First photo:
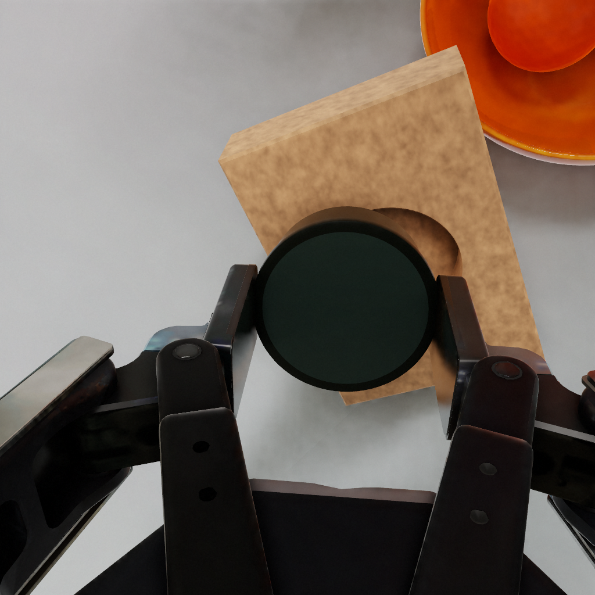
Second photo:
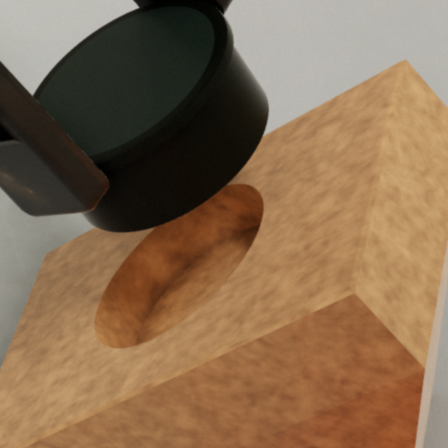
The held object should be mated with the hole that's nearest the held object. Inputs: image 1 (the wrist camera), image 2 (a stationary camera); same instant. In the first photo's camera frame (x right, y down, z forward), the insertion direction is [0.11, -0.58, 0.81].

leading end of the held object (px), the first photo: (346, 282)
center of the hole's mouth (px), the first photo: (388, 272)
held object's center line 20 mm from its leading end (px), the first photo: (344, 311)
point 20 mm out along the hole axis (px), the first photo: (389, 310)
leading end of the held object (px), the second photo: (172, 151)
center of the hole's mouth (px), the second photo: (177, 264)
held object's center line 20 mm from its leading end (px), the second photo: (121, 80)
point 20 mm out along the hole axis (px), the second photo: (113, 198)
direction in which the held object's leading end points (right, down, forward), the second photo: [0.53, 0.65, 0.54]
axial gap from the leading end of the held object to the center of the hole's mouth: 18.7 mm
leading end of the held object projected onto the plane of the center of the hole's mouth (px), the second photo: (231, 214)
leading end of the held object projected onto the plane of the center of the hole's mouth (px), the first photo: (348, 248)
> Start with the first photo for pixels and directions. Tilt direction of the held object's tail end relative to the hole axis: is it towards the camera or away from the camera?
towards
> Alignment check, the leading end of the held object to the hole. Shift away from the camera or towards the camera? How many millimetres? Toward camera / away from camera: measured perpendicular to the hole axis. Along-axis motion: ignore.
away, 8.4 mm
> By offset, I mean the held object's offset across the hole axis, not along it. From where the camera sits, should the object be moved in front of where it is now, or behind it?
behind
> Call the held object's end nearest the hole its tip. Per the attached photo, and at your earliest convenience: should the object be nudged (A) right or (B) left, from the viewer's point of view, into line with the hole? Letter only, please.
A
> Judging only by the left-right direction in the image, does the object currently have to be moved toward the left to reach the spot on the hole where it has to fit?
No
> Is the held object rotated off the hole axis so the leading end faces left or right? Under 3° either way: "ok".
ok
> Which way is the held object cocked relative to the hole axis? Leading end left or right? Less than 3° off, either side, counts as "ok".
ok
